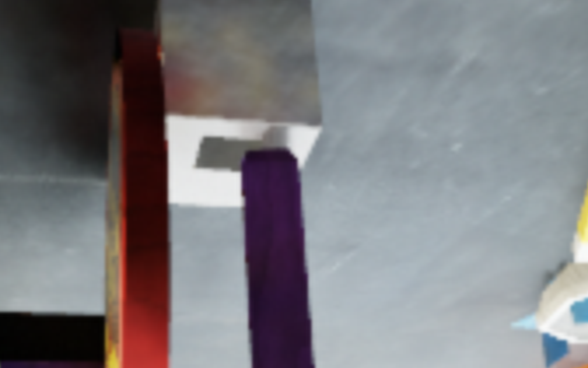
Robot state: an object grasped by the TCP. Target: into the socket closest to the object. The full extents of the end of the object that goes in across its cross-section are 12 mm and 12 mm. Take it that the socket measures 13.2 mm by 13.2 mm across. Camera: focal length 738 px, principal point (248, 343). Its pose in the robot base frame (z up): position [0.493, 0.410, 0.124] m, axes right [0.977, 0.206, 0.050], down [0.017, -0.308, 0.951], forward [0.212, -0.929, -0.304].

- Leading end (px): (268, 159)
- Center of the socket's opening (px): (227, 154)
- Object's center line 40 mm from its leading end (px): (280, 339)
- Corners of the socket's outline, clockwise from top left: (202, 135), (264, 140), (250, 172), (193, 168)
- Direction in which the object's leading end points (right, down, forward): [-0.05, -0.96, 0.26]
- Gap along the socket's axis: 0.3 cm
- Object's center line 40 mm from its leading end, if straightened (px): (280, 337)
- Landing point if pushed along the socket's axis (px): (267, 146)

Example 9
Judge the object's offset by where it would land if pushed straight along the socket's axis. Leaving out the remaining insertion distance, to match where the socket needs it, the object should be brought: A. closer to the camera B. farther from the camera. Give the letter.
B

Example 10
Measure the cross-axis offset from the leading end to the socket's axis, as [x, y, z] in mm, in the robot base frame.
[-8.0, -4.2, 0.0]

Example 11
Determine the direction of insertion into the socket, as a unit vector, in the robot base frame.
[0.00, 0.00, -1.00]

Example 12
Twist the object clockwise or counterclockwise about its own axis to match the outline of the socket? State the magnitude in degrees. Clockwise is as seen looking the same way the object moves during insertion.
Clockwise, 14 deg

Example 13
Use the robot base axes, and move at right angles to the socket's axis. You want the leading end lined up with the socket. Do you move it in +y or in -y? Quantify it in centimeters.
-y, 0.4 cm
